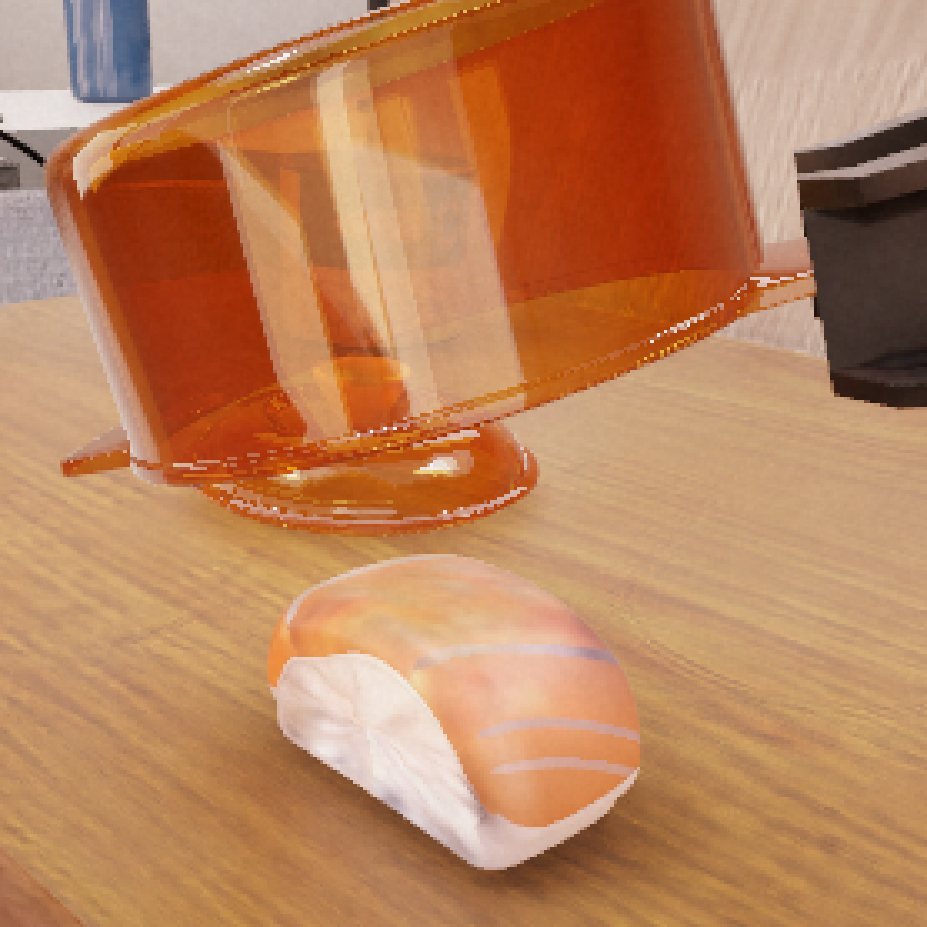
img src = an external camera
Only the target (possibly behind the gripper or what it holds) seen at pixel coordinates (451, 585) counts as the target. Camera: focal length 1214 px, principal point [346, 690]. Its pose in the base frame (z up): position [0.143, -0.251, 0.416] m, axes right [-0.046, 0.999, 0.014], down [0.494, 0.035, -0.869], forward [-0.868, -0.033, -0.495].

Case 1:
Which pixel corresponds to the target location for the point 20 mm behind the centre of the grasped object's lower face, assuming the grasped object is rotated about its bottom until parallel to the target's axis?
[448, 206]
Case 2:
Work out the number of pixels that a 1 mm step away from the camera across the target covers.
3.0
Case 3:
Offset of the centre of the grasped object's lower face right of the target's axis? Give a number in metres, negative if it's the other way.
-0.003
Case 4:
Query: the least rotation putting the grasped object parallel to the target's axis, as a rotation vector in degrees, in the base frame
[-18, 6, 0]
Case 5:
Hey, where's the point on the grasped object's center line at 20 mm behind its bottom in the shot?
[398, 211]
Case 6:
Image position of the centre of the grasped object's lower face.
[439, 367]
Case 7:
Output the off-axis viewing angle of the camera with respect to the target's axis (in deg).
65.4
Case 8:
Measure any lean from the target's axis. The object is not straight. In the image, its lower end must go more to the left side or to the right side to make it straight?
left
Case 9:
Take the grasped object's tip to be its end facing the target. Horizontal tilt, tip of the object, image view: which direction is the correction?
Left
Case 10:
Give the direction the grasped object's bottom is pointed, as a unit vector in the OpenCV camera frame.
[0.29, 0.88, 0.37]
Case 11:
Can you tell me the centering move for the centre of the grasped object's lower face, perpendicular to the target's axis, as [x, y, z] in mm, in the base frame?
[5.3, 3.1, 0.0]
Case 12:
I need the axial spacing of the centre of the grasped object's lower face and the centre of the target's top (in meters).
0.029
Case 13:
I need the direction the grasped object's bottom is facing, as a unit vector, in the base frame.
[0.10, 0.31, -0.95]
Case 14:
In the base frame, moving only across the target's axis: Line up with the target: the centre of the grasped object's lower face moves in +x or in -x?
+x
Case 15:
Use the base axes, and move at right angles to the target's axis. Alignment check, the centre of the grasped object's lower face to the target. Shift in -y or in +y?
+y
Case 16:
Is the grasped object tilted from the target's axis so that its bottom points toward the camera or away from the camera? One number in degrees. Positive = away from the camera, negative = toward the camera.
-5.0
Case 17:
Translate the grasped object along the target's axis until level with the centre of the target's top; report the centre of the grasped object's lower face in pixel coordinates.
[429, 568]
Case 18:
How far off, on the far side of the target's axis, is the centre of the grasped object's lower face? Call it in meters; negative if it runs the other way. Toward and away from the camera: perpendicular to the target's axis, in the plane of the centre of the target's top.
0.005
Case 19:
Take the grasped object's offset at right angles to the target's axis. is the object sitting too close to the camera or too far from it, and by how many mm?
too far from the camera, 5 mm
